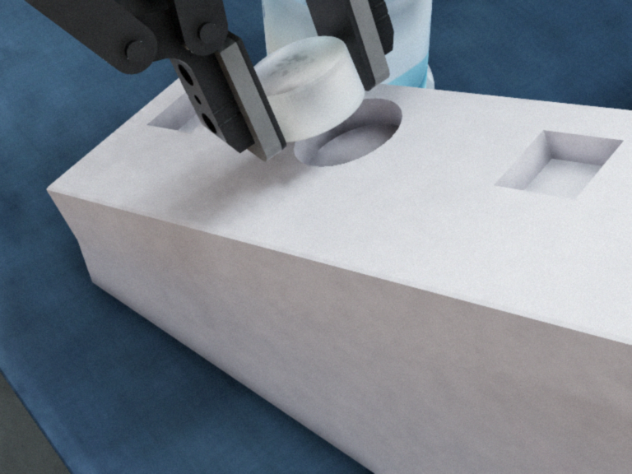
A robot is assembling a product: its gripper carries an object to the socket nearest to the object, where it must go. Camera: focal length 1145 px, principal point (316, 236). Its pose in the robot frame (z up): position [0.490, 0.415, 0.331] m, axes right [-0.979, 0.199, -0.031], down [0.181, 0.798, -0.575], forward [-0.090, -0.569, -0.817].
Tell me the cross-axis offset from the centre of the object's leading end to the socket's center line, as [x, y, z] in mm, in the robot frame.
[-6.1, -3.1, 0.5]
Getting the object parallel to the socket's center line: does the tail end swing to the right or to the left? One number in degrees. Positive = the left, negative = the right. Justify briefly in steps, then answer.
Leading end at (313, 110)
10 mm back along its center line: (300, 79)
If it were straight, that would be at (300, 80)
The difference has a component of 0.5 px to the left
At about 3.71 px/mm, that's 0.5 / 3.71 = 0.1 mm
Its tail end leans asin(0.1 / 10) = 1° that way, so its leading end points to the right
Final answer: -1
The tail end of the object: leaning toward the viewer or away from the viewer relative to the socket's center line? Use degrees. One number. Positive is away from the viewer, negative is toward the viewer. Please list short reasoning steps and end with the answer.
Leading end at (313, 110)
10 mm back along its center line: (300, 79)
If it were straight, that would be at (300, 80)
The difference has a component of 0.5 px away from the viewer
At about 1.62 px/mm, that's 0.5 / 1.62 = 0.3 mm
Its tail end leans asin(0.3 / 10) = 2° that way, so its leading end points toward the viewer
Final answer: 2
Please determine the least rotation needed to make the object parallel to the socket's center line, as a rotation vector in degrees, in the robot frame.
[-2, -1, 0]
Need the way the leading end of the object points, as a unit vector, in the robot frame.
[-0.27, 0.39, -0.88]
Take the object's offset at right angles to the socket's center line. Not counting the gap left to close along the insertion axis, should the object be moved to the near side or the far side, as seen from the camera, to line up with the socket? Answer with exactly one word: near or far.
far
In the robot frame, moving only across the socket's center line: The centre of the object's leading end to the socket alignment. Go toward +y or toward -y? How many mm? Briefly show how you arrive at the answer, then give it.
Move to the right ≈ 6.3 mm, along [-0.97, -0.10, 0.24]
Move away from the viewer ≈ 2.7 mm, along [0.00, -0.93, -0.38]
y: 6.3 × -0.1 + 2.7 × -0.93 = -3.1 mm
Final answer: -y, 3.1 mm
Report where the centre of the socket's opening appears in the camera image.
(347, 131)
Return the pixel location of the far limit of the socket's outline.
(336, 107)
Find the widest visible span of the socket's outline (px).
115 px
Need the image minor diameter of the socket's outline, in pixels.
56 px
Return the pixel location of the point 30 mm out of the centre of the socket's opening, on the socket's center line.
(309, 40)
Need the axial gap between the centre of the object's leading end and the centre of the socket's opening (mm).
11.6 mm
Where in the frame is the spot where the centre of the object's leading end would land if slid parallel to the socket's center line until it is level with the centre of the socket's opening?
(328, 144)
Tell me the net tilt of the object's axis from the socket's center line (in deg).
2°
